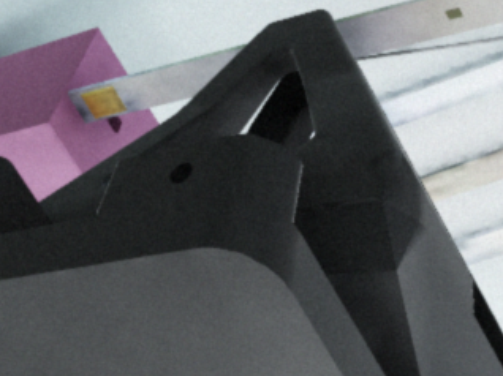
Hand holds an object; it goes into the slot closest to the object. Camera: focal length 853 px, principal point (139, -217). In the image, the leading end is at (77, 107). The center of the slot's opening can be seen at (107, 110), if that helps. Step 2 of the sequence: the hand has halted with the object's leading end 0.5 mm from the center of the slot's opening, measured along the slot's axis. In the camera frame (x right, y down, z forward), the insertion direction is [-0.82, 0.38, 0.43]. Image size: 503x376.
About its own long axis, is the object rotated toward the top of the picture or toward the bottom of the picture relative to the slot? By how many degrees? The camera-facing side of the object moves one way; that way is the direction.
Up, 1.2 deg
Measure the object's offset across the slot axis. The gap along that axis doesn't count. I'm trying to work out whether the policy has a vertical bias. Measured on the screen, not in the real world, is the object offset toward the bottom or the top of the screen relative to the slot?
Top
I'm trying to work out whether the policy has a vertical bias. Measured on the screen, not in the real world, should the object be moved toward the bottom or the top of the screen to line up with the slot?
Bottom
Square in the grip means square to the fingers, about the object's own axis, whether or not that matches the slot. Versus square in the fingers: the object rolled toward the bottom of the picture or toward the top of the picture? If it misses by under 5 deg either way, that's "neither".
neither
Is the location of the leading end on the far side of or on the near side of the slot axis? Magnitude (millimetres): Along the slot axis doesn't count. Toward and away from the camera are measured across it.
Near side, 12.9 mm
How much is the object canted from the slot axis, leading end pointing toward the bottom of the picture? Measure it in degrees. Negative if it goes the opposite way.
-0.7
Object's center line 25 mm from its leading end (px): (163, 85)
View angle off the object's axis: 53.6 deg
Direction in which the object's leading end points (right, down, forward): [-0.82, 0.37, 0.44]
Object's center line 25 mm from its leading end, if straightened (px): (163, 83)
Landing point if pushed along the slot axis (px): (76, 107)
